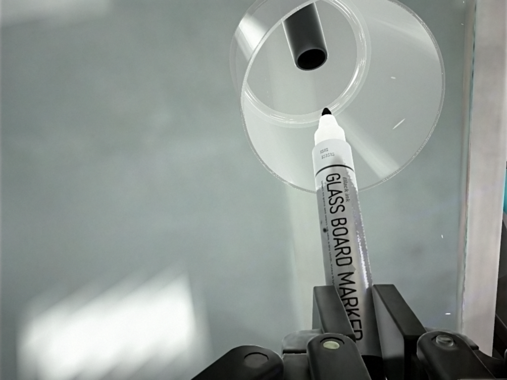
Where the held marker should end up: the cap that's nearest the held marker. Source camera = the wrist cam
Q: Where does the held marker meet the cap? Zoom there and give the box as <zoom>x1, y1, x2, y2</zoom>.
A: <zoom>220, 20, 410, 210</zoom>
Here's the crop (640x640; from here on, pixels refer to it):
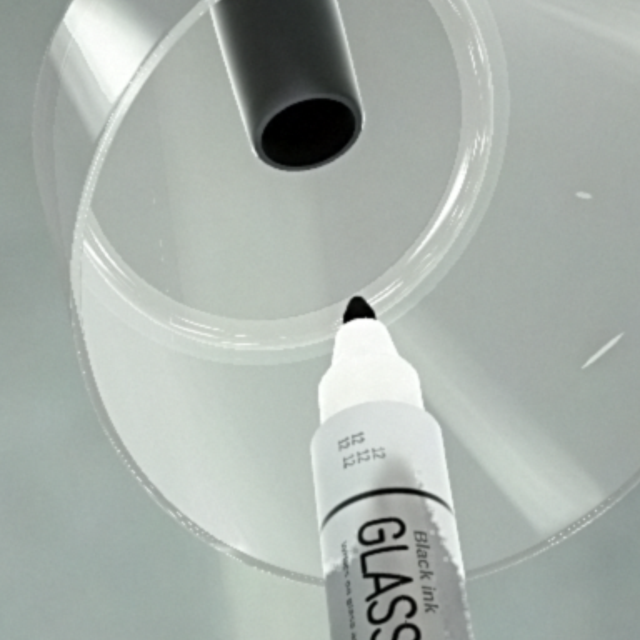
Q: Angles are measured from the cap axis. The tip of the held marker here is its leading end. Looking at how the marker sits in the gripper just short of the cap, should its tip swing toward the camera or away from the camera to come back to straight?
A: Its tip should swing 9.2° toward the camera.
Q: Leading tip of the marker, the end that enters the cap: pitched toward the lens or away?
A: Away
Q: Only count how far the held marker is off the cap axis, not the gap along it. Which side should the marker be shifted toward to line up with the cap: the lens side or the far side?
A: the far side
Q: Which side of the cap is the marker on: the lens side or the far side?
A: the lens side
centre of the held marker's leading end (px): [356, 299]
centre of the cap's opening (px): [308, 133]
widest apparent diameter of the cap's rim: 98 px
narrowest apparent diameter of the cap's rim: 64 px
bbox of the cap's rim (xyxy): [260, 98, 355, 166]
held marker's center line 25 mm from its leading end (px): [376, 448]
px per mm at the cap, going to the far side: 4.8
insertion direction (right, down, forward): [-0.15, -0.87, 0.47]
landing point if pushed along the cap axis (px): [306, 117]
